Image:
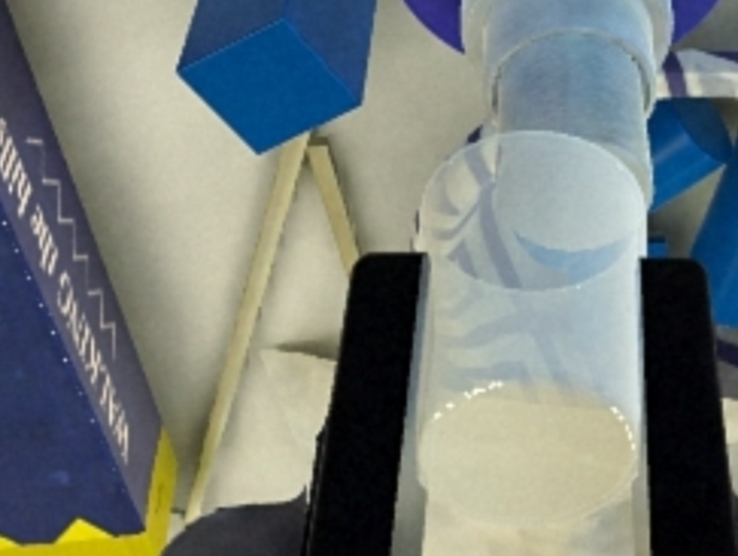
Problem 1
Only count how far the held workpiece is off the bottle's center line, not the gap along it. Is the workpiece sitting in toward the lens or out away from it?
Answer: out
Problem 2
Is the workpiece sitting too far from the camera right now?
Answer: Yes
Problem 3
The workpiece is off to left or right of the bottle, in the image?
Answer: Left
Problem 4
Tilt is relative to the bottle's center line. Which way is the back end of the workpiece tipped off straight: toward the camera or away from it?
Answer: The back end is tipped toward the camera.
